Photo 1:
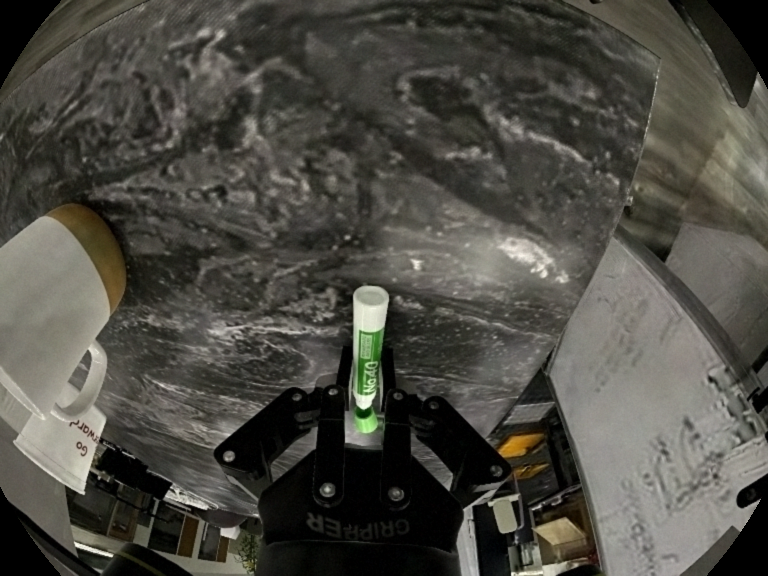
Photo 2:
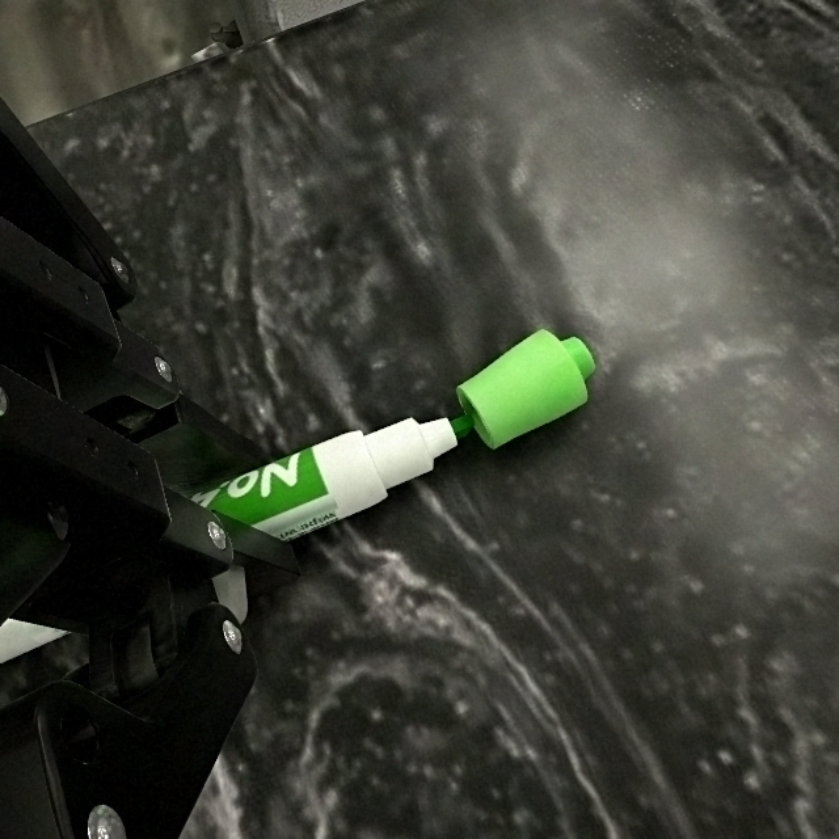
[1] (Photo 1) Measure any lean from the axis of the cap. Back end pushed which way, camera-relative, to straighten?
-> Away from the camera.

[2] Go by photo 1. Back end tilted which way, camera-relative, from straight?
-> Toward the camera.

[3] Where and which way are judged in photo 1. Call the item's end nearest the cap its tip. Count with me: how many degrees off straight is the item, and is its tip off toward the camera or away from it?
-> 2 degrees, away from the camera.

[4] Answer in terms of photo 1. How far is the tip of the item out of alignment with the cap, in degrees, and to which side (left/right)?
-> 8 degrees, left
